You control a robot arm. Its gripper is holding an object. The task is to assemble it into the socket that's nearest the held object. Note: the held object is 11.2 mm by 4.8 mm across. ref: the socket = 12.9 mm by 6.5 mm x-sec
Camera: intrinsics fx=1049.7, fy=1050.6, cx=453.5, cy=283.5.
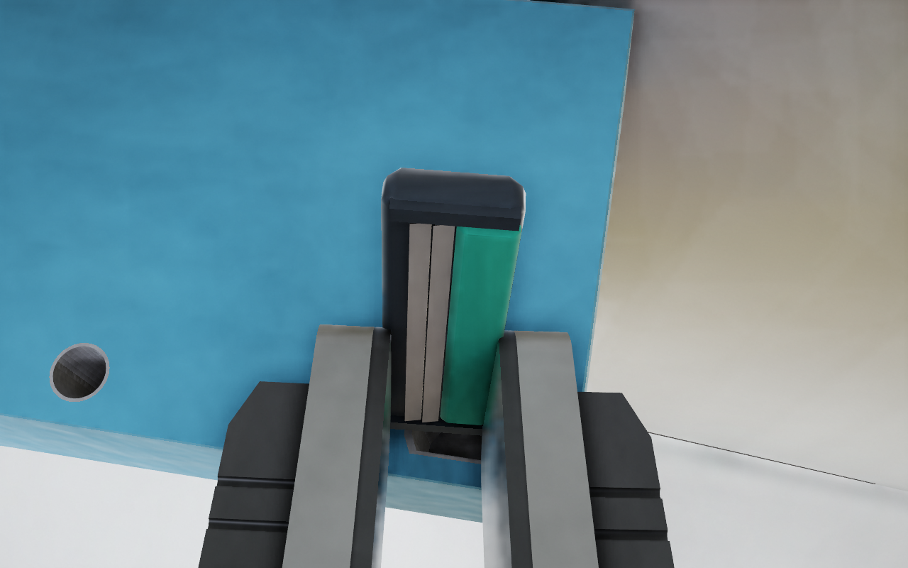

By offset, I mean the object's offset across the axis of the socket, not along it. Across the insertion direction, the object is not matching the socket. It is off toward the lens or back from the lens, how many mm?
Back from the lens, 2 mm.

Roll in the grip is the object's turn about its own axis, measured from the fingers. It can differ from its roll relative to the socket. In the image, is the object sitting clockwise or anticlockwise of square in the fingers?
clockwise

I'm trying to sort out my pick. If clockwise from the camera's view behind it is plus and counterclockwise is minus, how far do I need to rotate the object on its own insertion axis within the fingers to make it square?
-3°

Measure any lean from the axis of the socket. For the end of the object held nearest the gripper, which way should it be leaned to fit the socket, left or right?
left

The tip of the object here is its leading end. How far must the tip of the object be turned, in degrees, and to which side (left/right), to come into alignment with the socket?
11 degrees, right

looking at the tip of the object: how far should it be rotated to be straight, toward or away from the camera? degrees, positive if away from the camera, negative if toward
+8°

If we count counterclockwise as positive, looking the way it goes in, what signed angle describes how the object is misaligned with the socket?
7°

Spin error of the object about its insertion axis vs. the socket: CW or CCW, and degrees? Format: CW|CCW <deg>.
CCW 7

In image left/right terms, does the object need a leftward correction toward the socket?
No

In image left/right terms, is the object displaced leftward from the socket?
Yes
